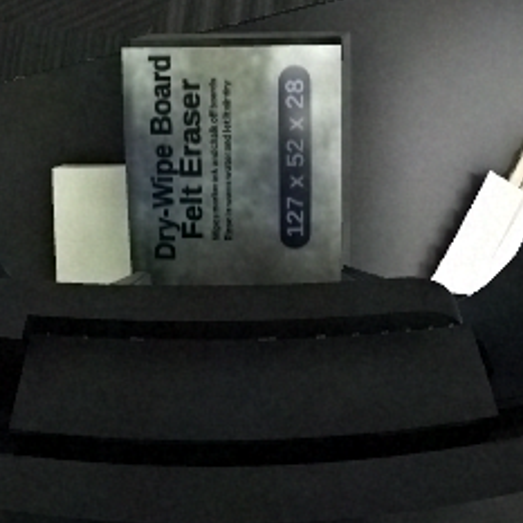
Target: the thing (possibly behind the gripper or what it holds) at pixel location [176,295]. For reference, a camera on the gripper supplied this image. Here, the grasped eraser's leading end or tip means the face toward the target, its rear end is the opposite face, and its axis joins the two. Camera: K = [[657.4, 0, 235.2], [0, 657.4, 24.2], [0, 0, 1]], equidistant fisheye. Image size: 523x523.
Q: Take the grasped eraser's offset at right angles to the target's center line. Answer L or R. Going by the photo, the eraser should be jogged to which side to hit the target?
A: L
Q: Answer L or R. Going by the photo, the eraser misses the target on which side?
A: R
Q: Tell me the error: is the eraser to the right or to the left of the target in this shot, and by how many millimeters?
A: To the right, 24.3 millimeters
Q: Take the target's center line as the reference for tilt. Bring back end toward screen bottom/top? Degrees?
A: Toward screen top, 10°
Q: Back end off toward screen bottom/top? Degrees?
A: Toward screen bottom, 10°
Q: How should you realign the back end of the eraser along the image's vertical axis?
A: Tilt it up
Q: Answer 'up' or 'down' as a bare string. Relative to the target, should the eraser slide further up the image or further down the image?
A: down
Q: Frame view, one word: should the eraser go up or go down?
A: down
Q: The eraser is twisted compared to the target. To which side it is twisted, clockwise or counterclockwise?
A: Clockwise
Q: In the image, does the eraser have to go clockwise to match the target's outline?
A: No.
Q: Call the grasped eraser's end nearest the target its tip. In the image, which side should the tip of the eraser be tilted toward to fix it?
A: Right
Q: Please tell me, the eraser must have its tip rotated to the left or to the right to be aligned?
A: To the right.
